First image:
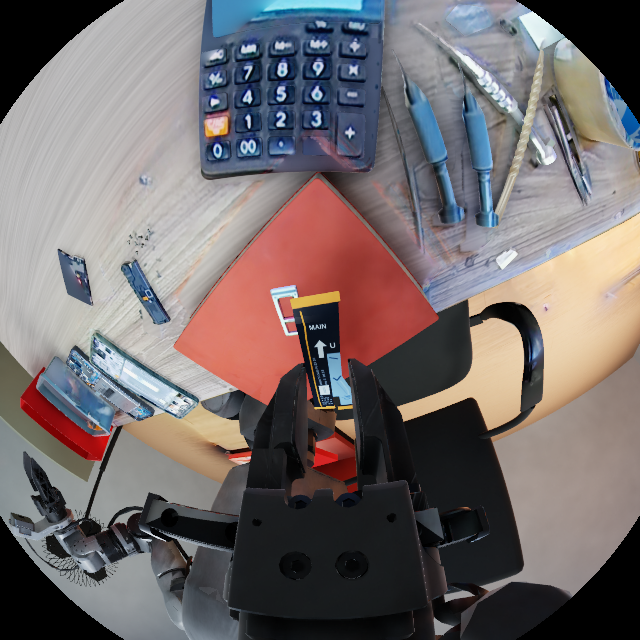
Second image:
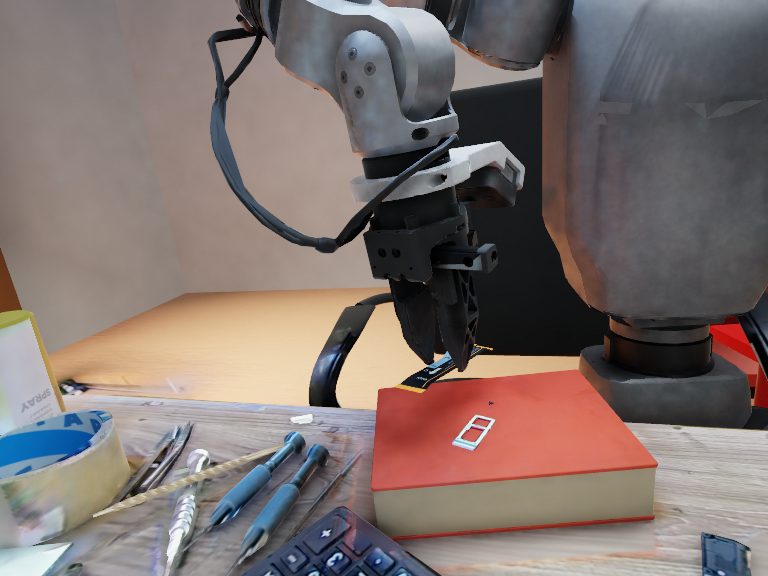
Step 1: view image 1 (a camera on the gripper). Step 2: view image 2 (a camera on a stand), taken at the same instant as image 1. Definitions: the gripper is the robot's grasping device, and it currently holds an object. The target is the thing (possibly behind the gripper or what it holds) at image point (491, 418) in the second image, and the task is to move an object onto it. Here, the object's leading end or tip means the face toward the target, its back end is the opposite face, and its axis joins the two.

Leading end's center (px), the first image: (324, 368)
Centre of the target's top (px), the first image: (292, 336)
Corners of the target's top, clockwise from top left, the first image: (317, 175), (442, 318), (283, 414), (171, 348)
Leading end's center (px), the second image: (449, 365)
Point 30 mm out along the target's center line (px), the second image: (489, 379)
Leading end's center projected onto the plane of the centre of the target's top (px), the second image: (453, 419)
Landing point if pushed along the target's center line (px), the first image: (324, 317)
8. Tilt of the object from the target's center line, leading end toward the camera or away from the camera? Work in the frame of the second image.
Toward
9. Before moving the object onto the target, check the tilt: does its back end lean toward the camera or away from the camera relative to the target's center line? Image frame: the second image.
Away
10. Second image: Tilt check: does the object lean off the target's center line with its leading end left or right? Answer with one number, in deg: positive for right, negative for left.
-2.5
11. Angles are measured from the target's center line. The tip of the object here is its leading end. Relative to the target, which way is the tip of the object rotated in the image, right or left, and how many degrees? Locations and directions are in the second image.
Left, 2.5 degrees
